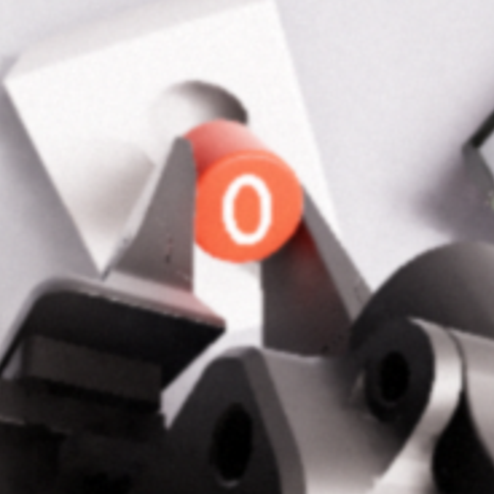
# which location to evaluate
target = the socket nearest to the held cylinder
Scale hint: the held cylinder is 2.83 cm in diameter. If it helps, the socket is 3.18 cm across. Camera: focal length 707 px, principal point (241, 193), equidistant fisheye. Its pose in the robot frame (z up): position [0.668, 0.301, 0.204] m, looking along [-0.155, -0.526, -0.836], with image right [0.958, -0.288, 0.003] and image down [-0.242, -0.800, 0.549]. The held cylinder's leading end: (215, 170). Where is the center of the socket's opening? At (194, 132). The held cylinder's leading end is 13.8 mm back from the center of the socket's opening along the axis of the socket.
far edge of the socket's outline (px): (191, 179)
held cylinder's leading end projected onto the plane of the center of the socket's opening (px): (216, 144)
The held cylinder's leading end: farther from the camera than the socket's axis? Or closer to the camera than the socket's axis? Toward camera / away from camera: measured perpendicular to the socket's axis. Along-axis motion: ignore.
farther
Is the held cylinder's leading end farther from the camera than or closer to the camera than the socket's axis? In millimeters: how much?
farther, 4 mm
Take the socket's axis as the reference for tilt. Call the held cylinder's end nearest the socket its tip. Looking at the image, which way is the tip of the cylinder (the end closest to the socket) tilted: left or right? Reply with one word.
left
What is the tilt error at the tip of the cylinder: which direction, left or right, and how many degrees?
Left, 16°
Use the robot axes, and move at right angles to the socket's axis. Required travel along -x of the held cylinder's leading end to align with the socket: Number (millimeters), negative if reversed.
5
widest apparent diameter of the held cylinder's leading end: 106 px
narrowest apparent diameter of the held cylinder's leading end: 96 px
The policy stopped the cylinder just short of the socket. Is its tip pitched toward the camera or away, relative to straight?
Its tip is pitched away from the camera.
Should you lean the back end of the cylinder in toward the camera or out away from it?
away
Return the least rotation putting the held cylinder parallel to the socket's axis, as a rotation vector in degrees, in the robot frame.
[6, -19, 0]
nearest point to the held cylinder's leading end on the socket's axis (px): (192, 156)
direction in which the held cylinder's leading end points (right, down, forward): [-0.29, -0.36, 0.89]
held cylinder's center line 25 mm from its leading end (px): (243, 204)
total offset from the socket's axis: 7 mm
